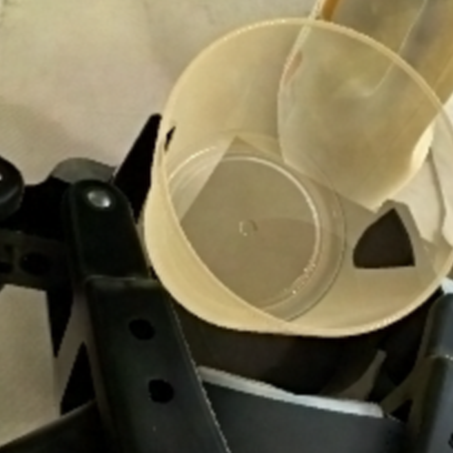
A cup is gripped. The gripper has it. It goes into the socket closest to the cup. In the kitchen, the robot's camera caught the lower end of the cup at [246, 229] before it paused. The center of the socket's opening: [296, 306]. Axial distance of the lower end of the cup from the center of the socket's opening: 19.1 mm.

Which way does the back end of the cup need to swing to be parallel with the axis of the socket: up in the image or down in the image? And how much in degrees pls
up, 13°
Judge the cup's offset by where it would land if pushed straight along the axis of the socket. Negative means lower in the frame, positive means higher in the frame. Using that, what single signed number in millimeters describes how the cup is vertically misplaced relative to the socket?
+17 mm
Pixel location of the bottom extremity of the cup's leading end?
[241, 326]
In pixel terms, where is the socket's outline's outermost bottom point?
[301, 403]
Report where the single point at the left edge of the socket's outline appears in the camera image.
[196, 298]
